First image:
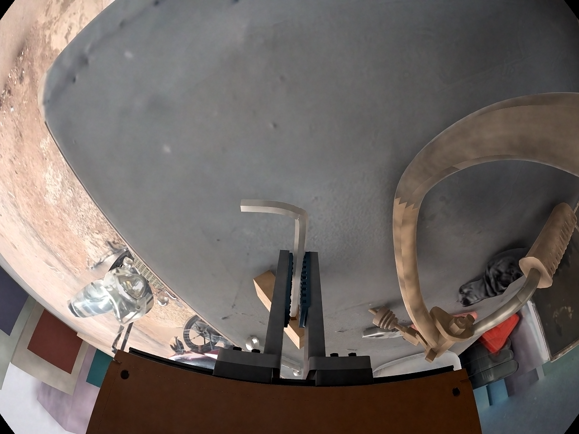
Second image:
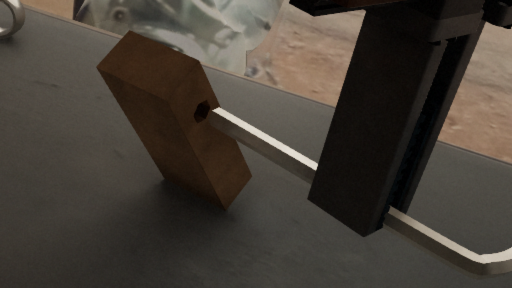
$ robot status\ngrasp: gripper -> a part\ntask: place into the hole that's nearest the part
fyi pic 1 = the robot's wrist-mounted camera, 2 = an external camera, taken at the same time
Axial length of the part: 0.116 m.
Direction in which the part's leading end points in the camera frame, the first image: [-0.03, 0.78, 0.63]
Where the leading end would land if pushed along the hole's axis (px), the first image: [292, 316]
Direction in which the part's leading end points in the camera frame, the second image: [-0.73, -0.43, 0.52]
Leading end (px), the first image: [292, 313]
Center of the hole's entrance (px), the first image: [293, 316]
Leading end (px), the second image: [215, 116]
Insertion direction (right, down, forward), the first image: [0.03, 0.75, 0.67]
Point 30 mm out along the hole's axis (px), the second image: [267, 142]
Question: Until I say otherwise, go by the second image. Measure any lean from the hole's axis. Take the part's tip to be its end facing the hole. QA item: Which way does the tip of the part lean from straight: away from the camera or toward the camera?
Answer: The tip leans 2° away from the camera.
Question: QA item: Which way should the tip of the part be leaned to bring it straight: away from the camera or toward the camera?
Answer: The tip should be leaned 2° toward the camera.
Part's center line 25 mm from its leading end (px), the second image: [266, 146]
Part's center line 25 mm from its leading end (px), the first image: [294, 298]
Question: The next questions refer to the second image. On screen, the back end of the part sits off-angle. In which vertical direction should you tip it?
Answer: Up
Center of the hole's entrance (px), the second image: [202, 111]
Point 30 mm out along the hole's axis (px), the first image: [292, 300]
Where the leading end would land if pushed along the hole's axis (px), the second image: [203, 110]
